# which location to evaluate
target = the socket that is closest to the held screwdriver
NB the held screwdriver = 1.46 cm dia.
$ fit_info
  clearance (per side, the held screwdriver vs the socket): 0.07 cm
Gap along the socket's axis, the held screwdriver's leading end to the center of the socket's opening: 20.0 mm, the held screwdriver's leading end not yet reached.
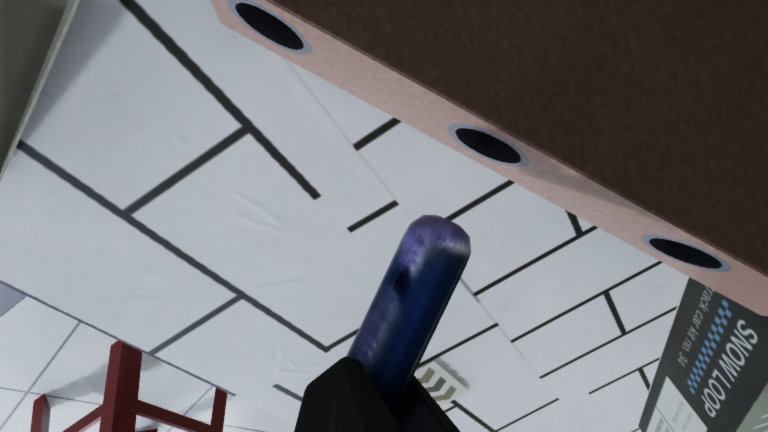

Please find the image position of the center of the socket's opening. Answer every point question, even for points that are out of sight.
(487, 146)

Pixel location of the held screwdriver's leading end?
(448, 220)

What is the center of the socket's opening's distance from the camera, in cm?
12.1 cm

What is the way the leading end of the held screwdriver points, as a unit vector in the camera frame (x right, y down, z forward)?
[0.43, -0.90, 0.02]

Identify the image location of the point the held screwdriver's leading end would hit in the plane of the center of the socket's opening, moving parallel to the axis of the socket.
(489, 138)

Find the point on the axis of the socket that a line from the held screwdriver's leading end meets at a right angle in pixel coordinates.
(449, 225)

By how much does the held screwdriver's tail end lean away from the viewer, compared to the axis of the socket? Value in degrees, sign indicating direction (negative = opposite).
4

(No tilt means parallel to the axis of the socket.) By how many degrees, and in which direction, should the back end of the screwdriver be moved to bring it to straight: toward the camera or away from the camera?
4°, toward the camera

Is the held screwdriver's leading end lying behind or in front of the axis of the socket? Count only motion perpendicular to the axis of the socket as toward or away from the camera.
in front

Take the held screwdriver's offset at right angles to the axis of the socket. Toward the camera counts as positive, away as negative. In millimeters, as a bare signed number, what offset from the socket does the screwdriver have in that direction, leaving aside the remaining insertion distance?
6

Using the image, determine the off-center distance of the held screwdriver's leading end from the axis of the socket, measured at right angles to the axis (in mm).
6
